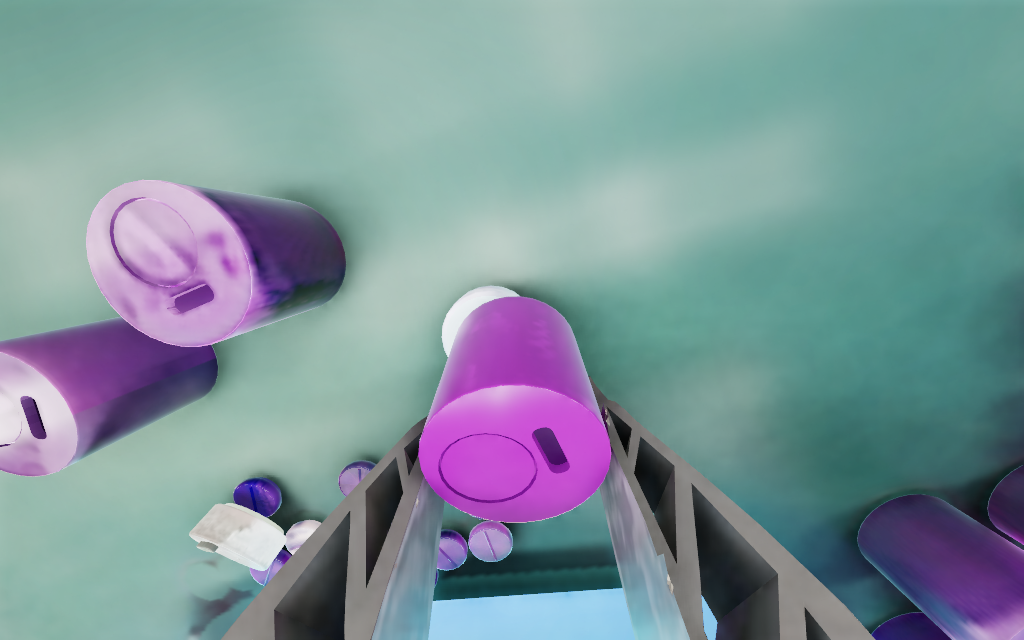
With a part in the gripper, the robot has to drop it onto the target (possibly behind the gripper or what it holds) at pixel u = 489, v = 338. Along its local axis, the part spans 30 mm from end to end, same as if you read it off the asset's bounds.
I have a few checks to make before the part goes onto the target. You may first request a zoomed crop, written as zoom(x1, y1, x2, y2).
zoom(370, 180, 680, 490)
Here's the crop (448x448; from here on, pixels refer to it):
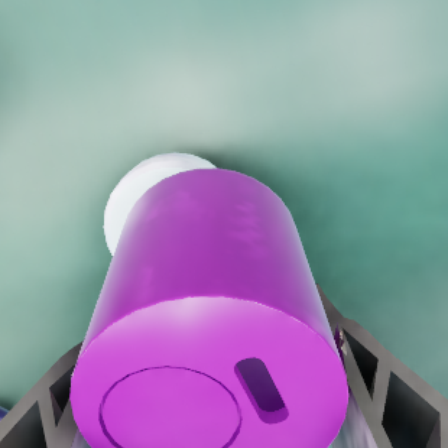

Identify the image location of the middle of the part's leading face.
x=209, y=248

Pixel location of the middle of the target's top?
x=172, y=228

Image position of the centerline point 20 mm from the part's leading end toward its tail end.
x=209, y=337

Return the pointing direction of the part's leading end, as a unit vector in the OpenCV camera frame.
[0.01, -0.43, 0.90]

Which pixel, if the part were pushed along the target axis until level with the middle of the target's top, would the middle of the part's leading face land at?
x=209, y=239

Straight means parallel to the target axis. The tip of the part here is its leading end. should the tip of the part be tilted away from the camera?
yes

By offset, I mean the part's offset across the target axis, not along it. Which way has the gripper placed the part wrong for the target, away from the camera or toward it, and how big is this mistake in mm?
Away from the camera, 0.6 mm.

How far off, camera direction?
0.6 mm too far from the camera.

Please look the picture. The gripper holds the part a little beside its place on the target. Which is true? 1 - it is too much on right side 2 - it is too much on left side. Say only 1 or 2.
1

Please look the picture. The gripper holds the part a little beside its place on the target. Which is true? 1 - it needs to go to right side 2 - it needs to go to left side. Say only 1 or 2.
2
